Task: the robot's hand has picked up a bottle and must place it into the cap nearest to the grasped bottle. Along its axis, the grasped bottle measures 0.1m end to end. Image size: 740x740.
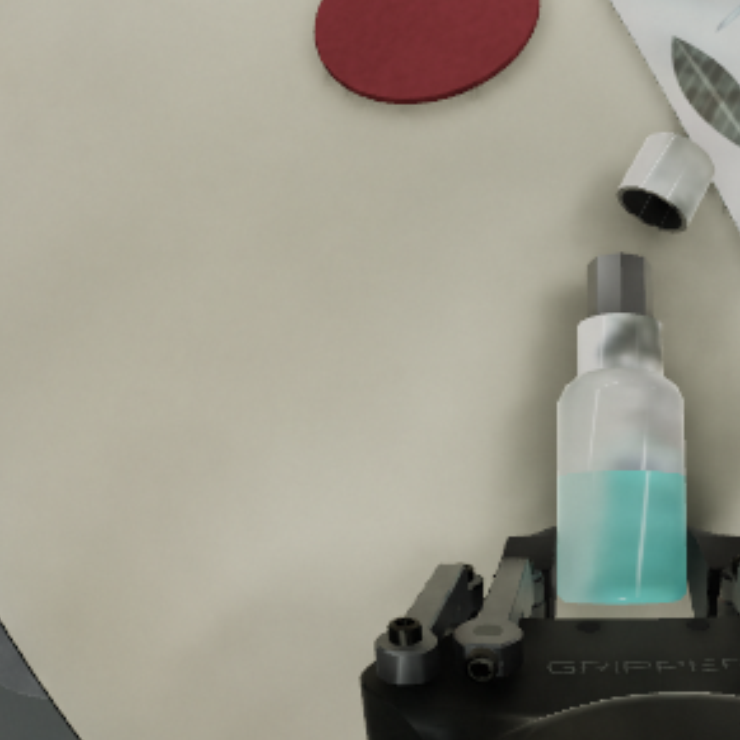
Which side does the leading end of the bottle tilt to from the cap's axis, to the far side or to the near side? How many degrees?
6 deg to the far side
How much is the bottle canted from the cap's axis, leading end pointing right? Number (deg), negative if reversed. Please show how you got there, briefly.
Leading end at [619, 265]
50 mm back along its center line: [621, 426]
If it were straight, that would be at [542, 408]
The difference has a component of 77.3 px right
At about 3.45 px/mm, that's 77.3 / 3.45 = 22.4 mm
Its tail end leans asin(22.4 / 50) = 27° that way, so its leading end points left
=> -27
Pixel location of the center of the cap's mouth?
[651, 210]
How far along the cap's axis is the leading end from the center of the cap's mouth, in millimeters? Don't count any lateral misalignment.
21.4 mm
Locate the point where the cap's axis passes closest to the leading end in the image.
[621, 266]
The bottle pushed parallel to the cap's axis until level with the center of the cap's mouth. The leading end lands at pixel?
[649, 209]
